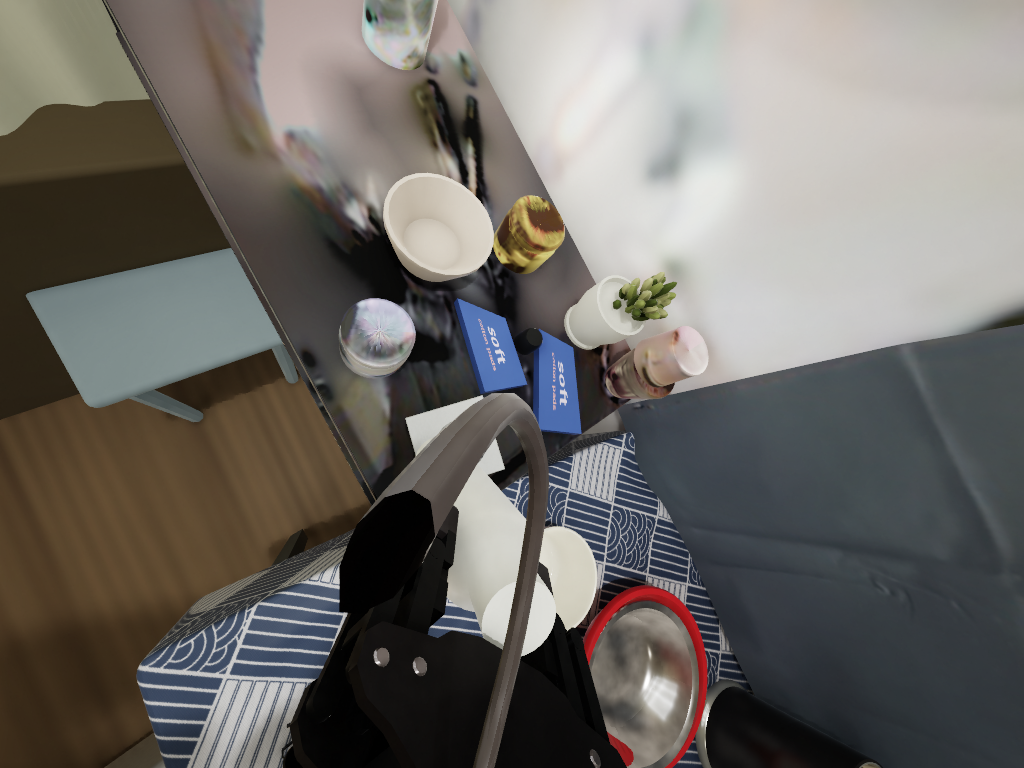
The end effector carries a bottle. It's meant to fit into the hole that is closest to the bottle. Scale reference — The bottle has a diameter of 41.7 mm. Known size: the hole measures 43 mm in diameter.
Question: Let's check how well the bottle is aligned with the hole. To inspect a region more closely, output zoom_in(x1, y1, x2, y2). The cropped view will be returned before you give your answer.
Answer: zoom_in(340, 360, 520, 540)
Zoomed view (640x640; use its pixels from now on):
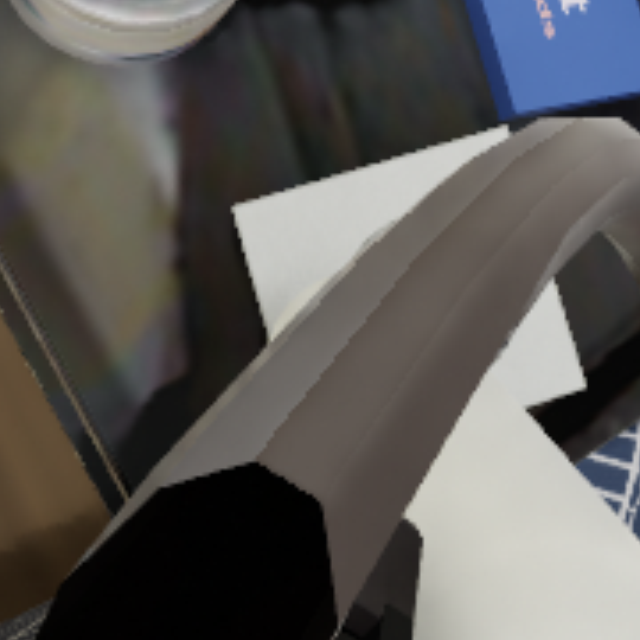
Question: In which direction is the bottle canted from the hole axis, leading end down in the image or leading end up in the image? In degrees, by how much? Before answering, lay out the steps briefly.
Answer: Leading end at (358, 359)
50 mm back along its center line: (388, 419)
If it were straight, that would be at (343, 377)
The difference has a component of 43.2 px down in the image
At about 5.22 px/mm, that's 43.2 / 5.22 = 8.3 mm
Its tail end leans asin(8.3 / 50) = 10° that way, so its leading end points up in the image
Final answer: Up, 10 deg
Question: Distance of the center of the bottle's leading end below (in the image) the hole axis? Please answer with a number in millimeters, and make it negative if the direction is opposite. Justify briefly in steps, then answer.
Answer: Leading end at (358, 359), hole at (429, 302)
Gap along the axis ≈ 8.1 mm
Pushed straight in, it lands at (360, 357)
Its miss has a component of 54.5 px down in the image
Scale that way ≈ 4.24 px/mm
Offset = 54.5 / 4.24 = 12.9 mm
Final answer: 12.9
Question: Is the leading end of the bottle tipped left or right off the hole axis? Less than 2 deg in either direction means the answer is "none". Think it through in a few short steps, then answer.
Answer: Leading end at (358, 359)
50 mm back along its center line: (388, 419)
If it were straight, that would be at (343, 377)
The difference has a component of 45.6 px right
At about 5.18 px/mm, that's 45.6 / 5.18 = 8.8 mm
Its tail end leans asin(8.8 / 50) = 10° that way, so its leading end points left
Final answer: Left
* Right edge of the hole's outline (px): (519, 301)
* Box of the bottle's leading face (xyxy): [266, 270, 447, 448]
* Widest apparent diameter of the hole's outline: 182 px
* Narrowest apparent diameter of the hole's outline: 177 px
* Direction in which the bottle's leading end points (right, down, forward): [-0.30, -0.04, 0.95]
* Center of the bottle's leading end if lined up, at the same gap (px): (429, 303)
